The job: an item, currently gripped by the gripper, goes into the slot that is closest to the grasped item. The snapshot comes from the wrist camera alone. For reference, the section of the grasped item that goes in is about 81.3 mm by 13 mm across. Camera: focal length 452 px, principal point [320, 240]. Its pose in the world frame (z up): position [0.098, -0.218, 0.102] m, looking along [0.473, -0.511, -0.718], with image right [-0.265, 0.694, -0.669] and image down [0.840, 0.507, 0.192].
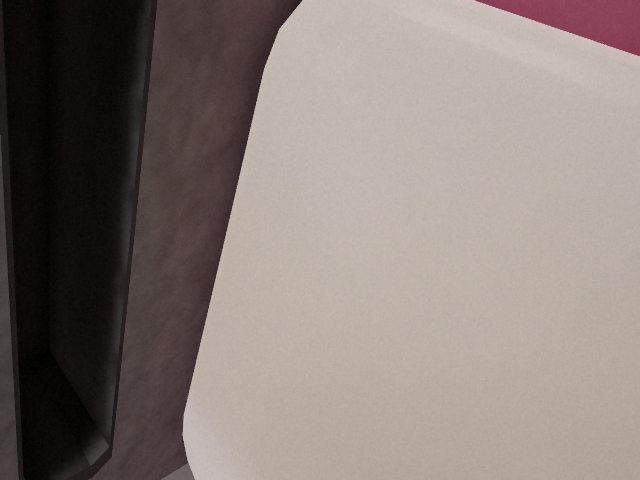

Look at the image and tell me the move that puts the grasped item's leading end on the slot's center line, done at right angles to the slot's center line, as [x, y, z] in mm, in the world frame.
[5.0, 0.0, 19.2]
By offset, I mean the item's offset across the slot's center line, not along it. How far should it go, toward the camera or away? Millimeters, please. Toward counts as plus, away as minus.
+7.3 mm
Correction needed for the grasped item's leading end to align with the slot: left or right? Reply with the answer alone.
Left
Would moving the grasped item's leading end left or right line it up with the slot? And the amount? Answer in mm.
18.4 mm left
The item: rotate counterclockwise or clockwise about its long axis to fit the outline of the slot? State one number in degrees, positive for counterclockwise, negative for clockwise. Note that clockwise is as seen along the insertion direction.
1
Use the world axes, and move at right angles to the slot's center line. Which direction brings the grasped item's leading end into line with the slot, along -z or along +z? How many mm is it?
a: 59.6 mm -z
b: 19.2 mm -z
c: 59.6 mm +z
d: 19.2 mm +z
d
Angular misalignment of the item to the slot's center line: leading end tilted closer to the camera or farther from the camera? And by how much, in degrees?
1° closer
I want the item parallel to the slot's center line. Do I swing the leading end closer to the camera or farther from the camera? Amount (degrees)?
1° farther
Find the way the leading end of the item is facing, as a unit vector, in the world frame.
[-0.01, -1.00, 0.01]
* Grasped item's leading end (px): [239, 266]
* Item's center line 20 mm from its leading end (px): [335, 353]
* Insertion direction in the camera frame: [-0.69, -0.51, 0.51]
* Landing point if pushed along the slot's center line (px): [203, 234]
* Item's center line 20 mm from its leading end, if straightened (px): [335, 352]
